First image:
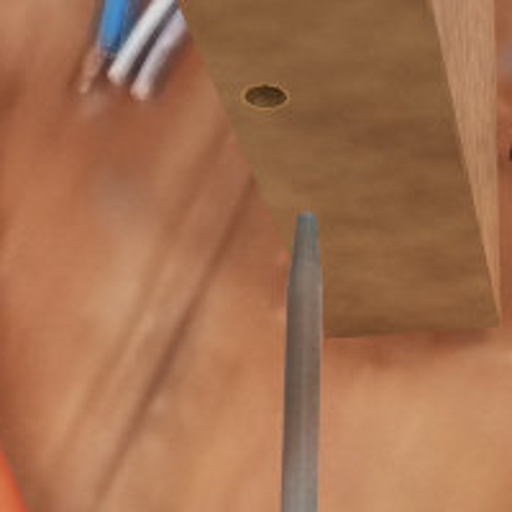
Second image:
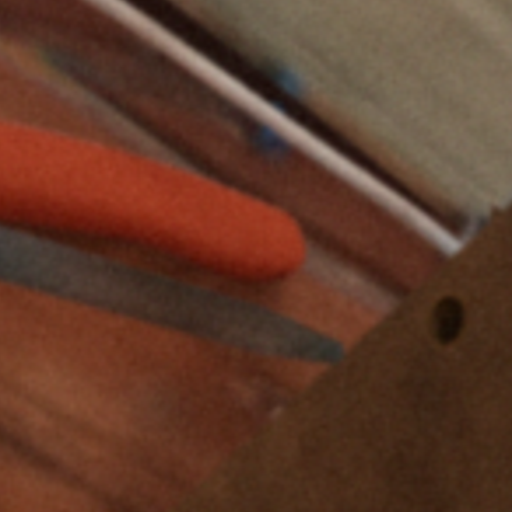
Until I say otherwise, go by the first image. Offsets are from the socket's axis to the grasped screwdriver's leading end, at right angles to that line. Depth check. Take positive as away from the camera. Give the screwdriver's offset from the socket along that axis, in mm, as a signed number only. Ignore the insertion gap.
+3

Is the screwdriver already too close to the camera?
No

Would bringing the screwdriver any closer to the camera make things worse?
No

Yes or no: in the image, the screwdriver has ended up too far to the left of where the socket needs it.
No

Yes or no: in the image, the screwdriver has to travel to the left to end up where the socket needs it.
Yes

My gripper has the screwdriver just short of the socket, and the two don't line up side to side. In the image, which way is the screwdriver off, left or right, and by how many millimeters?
Right, 5 mm

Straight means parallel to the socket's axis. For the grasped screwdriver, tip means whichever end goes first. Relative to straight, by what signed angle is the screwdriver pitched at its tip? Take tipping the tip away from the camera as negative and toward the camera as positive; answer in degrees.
-2°

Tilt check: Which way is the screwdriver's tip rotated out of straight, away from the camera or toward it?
The tip is rotated 2° away from the camera.
